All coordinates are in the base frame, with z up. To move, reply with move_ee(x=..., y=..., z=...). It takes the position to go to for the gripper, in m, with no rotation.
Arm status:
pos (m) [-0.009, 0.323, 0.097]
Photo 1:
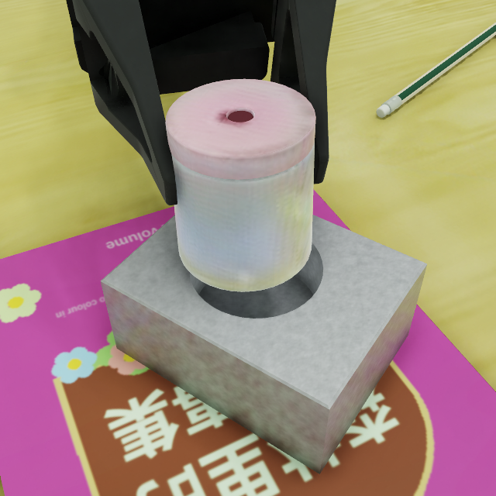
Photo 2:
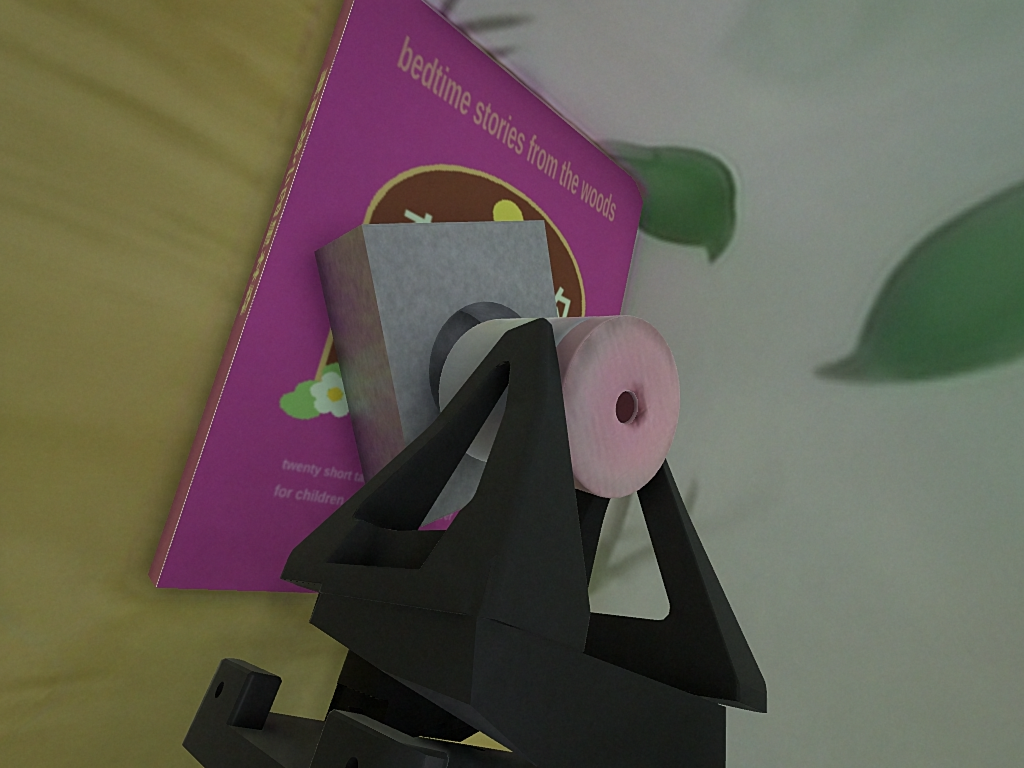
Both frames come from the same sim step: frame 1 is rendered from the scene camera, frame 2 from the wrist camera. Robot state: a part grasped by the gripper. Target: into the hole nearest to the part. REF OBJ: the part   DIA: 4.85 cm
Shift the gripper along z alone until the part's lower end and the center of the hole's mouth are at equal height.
move_ee(x=-0.009, y=0.323, z=0.092)
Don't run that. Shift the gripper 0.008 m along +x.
move_ee(x=-0.001, y=0.323, z=0.097)
